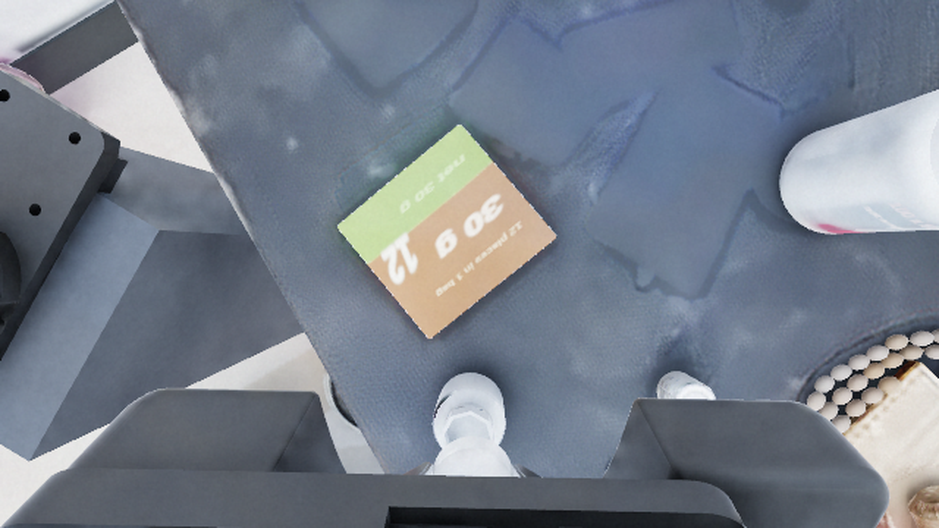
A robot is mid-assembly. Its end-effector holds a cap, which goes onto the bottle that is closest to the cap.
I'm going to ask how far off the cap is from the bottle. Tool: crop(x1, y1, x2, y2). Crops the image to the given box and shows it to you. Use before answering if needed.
crop(370, 328, 570, 528)
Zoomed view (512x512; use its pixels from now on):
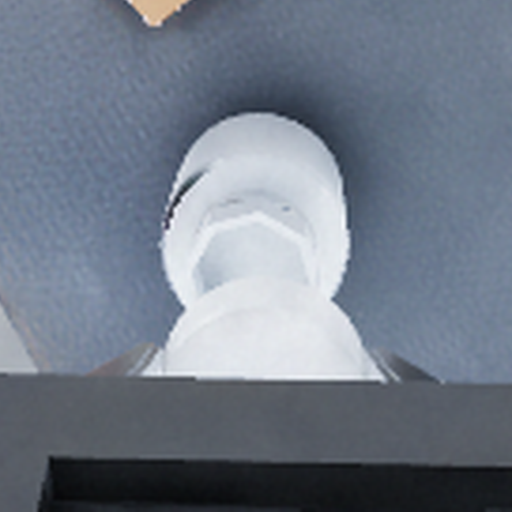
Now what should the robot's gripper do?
Tilt the cap's rear end 2.4 degrees farther from the camera, pivoting on its leading end. Move the cap 0.26 cm left and 0.11 cm farther from the camera. Then guide it straight on.
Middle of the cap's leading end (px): (264, 376)
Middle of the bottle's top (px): (251, 280)
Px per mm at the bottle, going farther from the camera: 6.2
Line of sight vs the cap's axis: 24.1 degrees
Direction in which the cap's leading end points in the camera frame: [0.02, 0.01, 1.00]
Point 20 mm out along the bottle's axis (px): (247, 338)
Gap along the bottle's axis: 3.28 cm
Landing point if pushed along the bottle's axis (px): (267, 274)
